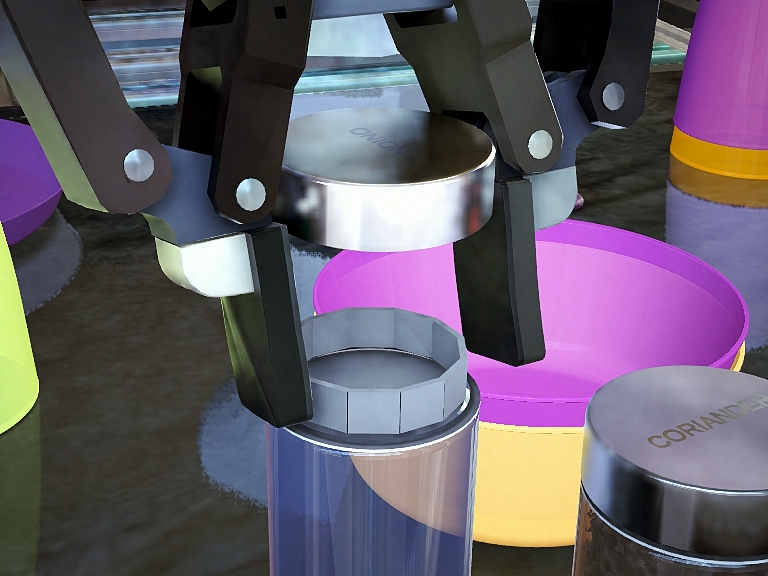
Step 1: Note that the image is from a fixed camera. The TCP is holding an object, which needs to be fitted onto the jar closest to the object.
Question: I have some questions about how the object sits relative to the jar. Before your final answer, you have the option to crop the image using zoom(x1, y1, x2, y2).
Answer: zoom(140, 90, 600, 550)
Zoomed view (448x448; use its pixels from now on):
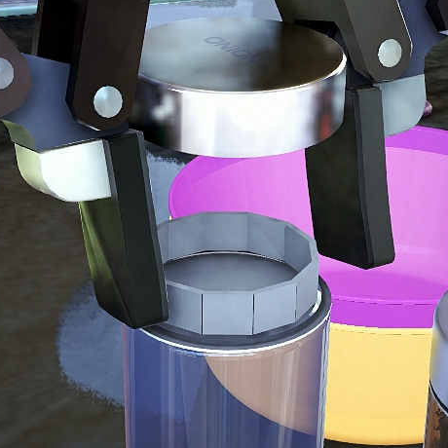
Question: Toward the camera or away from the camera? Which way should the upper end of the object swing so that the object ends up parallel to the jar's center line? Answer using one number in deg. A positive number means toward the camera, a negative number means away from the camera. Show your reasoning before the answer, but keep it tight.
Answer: If it were straight, the object would be seen about 69° from end-on
It's seen about 67° from end-on
Its upper end leans 69 - 67 = 2° toward the camera, so its lower end points away from the camera
Answer: -2
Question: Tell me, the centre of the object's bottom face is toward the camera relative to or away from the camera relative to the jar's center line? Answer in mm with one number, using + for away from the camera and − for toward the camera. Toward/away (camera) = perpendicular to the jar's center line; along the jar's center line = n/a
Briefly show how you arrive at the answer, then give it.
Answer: Lower end at [231, 111], jar at [227, 250]
Gap along the axis ≈ 28.5 mm
Pushed straight on, it lands at [230, 242]
Its miss has a component of 8.1 px away from the camera
Scale that way ≈ 2.23 px/mm
Offset = 8.1 / 2.23 = 3.6 mm
Answer: 3.6
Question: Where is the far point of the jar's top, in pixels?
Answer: [227, 210]
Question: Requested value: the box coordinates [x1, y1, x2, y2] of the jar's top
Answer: [135, 211, 319, 294]
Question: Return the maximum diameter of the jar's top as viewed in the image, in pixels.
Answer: 184 px
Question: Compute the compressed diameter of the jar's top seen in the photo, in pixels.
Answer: 84 px
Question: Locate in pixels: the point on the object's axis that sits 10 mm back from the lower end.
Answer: [232, 63]
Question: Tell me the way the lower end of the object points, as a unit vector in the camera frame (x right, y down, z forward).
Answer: [-0.02, 0.90, 0.44]
